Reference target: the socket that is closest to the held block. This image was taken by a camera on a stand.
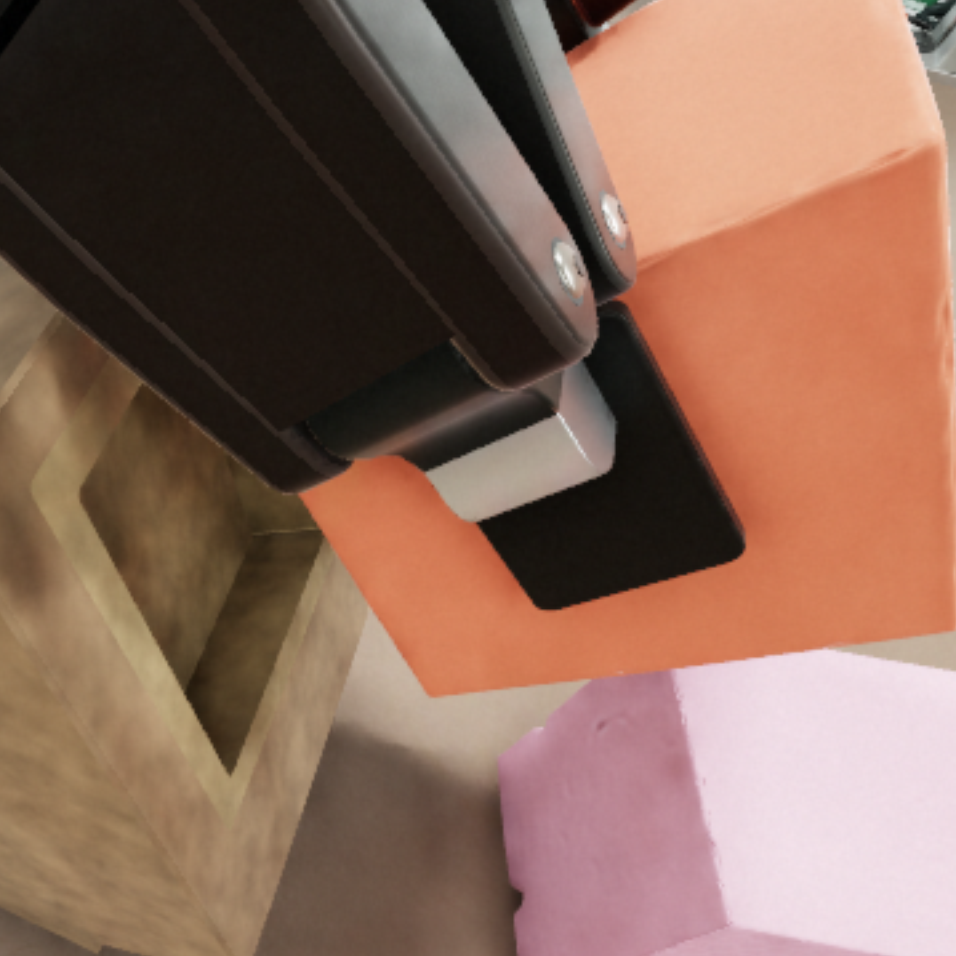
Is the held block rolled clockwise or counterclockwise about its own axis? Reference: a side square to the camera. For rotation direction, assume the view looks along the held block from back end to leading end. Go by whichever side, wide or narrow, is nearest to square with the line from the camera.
Counterclockwise
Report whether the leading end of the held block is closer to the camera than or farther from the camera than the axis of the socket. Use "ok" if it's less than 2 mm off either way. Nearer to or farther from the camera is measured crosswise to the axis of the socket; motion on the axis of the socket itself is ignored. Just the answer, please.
Farther
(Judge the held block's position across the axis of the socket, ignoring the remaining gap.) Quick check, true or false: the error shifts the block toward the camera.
False
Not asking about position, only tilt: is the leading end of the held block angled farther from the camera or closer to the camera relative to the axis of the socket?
Farther
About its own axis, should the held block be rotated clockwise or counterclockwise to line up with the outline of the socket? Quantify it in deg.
1° clockwise
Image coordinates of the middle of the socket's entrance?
[233, 516]
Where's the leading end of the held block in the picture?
[383, 448]
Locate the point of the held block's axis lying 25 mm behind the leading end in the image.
[559, 387]
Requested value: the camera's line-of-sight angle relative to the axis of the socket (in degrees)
66
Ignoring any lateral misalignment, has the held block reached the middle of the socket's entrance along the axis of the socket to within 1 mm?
No
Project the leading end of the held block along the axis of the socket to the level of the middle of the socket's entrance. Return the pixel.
[270, 464]
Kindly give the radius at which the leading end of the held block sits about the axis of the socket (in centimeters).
1.84
